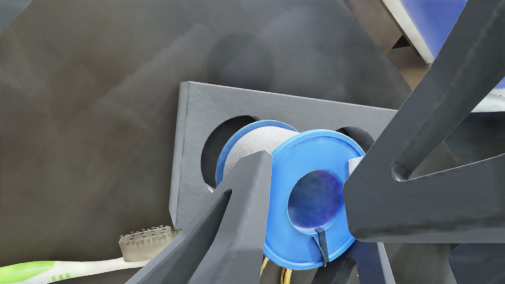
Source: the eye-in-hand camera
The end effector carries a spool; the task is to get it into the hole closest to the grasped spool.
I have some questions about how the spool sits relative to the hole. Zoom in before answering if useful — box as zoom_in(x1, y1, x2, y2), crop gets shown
zoom_in(140, 34, 390, 284)
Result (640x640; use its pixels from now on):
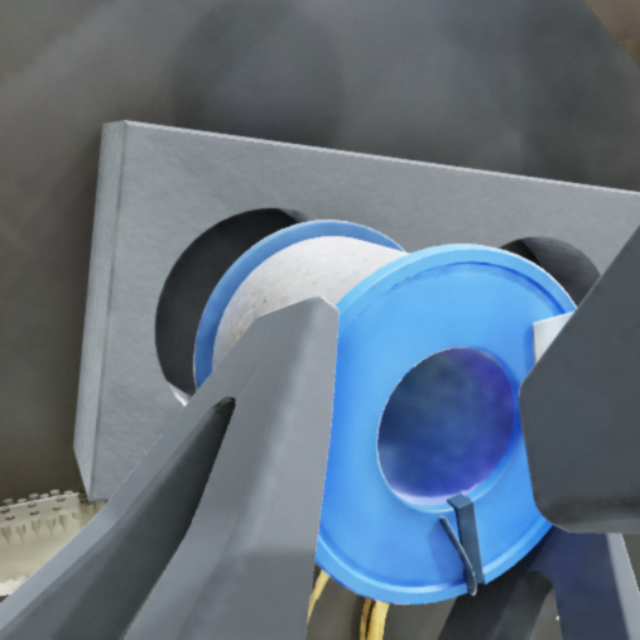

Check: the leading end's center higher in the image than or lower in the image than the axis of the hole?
Higher

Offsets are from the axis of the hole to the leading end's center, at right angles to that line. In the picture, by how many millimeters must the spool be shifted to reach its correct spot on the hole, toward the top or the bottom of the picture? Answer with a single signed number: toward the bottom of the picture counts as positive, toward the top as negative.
+3.5 mm

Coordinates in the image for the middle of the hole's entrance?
(270, 324)

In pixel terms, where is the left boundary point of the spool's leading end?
(192, 365)

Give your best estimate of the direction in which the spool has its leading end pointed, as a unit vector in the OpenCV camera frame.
[-0.39, -0.17, 0.91]

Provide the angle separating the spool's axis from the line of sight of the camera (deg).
30°

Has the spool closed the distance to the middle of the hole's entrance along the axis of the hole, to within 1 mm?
No

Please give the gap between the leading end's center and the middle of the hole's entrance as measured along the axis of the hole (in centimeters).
3.73 cm

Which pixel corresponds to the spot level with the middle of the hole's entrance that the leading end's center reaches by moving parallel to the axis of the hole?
(254, 310)

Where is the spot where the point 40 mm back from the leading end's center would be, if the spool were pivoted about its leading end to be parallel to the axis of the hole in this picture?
(438, 424)
